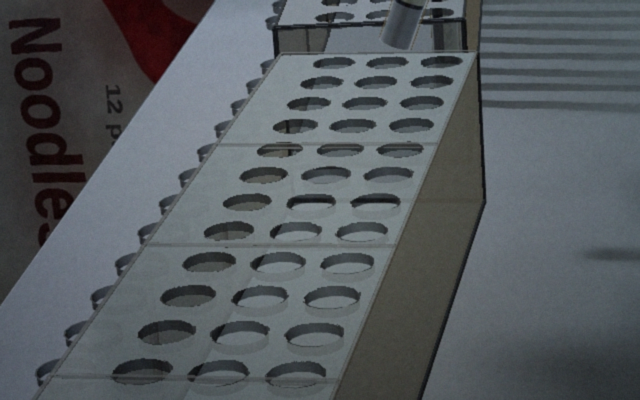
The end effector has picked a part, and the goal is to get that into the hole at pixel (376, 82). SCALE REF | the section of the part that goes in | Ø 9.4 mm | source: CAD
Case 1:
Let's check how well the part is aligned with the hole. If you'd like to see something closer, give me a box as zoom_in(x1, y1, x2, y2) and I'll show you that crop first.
zoom_in(300, 0, 460, 160)
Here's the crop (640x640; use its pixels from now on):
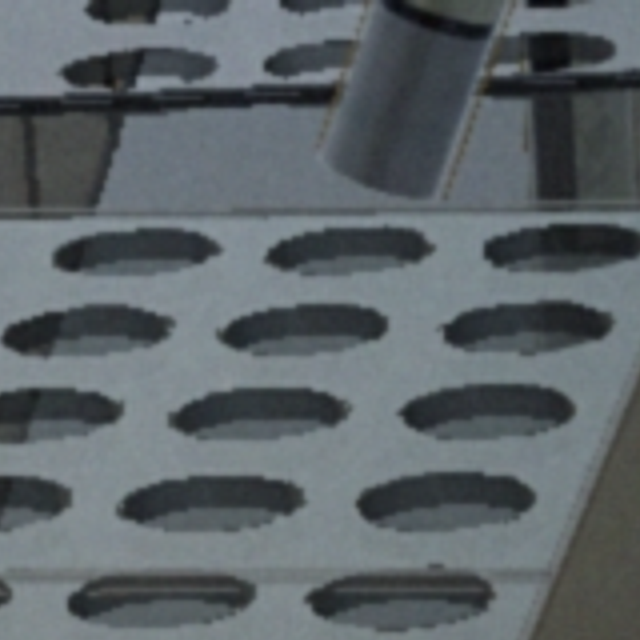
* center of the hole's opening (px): (305, 331)
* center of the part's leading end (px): (380, 175)
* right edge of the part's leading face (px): (447, 195)
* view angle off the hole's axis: 74 degrees

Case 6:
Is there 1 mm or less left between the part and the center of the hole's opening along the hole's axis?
no
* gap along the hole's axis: 11.1 mm
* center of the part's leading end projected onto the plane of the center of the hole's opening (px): (389, 330)
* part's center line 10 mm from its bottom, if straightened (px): (372, 33)

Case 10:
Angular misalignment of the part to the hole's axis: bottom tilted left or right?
left

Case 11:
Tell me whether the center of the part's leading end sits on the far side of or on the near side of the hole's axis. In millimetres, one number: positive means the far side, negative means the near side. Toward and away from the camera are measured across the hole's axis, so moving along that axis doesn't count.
-1.0

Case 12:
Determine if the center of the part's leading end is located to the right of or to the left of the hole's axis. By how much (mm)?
right, 5.8 mm
